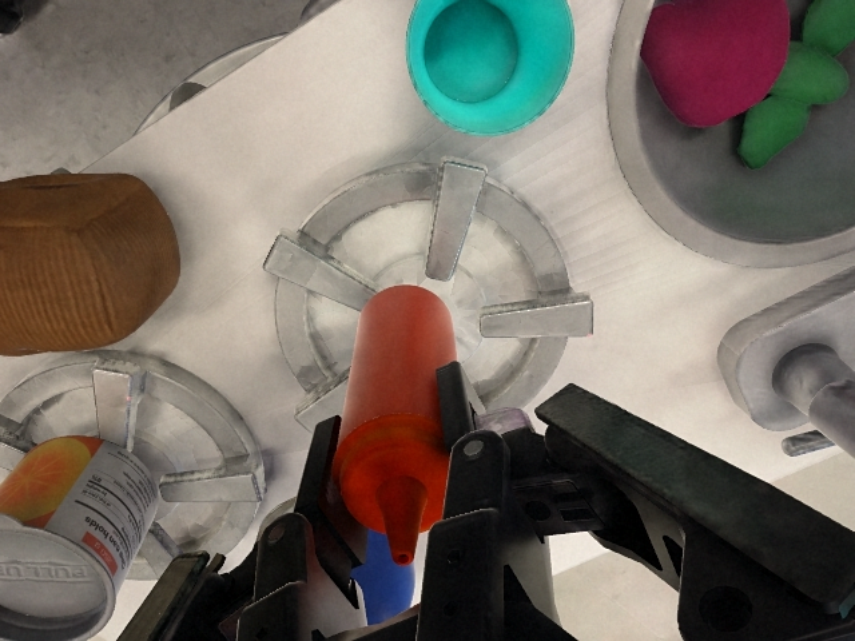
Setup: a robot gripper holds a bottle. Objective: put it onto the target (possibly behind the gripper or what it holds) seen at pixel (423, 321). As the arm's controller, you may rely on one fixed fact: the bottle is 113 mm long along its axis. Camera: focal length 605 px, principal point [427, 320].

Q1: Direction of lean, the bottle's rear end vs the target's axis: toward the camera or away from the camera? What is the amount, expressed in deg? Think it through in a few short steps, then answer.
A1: Leading end at [405, 327]
50 mm back along its center line: [404, 398]
If it were straight, that would be at [403, 394]
The difference has a component of 4.1 px away from the camera
At about 2.9 px/mm, that's 4.1 / 2.9 = 1.4 mm
Its rear end leans asin(1.4 / 50) = 2° that way, so its leading end points toward the camera
=> 2° away
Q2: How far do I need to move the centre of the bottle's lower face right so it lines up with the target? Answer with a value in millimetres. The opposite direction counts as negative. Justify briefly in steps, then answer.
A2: Leading end at [405, 327], target at [423, 321]
Gap along the axis ≈ 34.2 mm
Pushed straight on, it lands at [406, 295]
Its miss has a component of 17.3 px left
Scale that way ≈ 2.32 px/mm
Offset = 17.3 / 2.32 = 7.5 mm
=> 7.5
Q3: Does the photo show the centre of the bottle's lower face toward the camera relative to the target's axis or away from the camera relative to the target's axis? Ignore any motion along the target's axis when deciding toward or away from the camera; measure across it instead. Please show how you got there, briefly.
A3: Leading end at [405, 327], target at [423, 321]
Gap along the axis ≈ 34.2 mm
Pushed straight on, it lands at [406, 295]
Its miss has a component of 26.5 px toward the camera
Scale that way ≈ 2.15 px/mm
Offset = 26.5 / 2.15 = 12.3 mm
=> toward
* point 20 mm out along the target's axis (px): [424, 341]
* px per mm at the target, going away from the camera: 2.1
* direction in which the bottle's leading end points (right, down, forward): [-0.03, -0.42, 0.91]
